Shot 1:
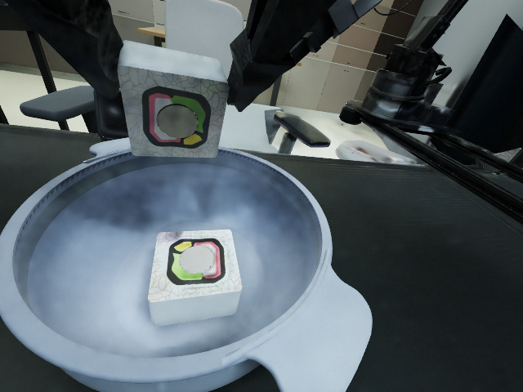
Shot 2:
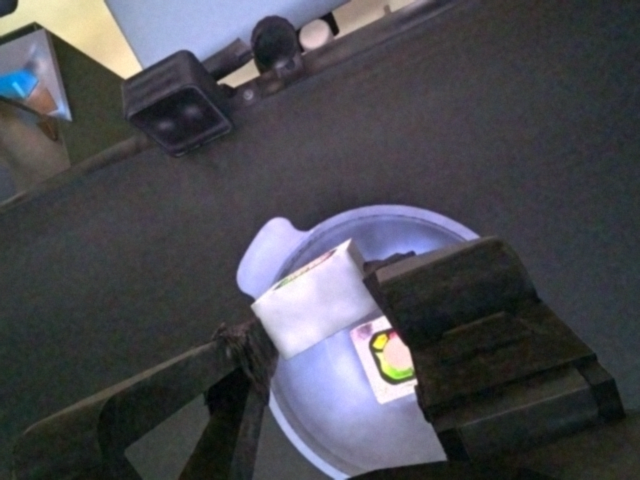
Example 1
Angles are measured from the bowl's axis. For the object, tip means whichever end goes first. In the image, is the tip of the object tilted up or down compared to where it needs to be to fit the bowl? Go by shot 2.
up

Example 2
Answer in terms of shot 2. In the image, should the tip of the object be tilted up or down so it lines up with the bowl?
down

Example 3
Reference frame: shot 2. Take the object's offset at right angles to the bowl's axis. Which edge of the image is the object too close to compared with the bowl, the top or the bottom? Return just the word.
top

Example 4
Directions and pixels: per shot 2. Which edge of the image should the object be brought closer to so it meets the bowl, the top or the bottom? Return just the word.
bottom

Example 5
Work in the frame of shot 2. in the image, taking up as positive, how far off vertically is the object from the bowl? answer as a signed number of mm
+26.7 mm

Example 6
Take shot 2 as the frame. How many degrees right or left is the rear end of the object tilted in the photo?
8° right.

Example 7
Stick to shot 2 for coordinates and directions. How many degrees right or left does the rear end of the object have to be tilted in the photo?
8° left.

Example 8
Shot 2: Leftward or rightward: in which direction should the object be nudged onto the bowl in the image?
Rightward

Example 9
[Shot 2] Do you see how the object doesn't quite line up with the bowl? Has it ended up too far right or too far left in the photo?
It's ended up too far left.

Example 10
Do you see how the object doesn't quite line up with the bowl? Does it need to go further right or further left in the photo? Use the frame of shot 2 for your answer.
It needs to go further right.

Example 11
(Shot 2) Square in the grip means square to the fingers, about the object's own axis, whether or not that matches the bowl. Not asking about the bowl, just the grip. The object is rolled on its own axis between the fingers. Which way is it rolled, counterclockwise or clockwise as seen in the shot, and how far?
Counterclockwise, 8°
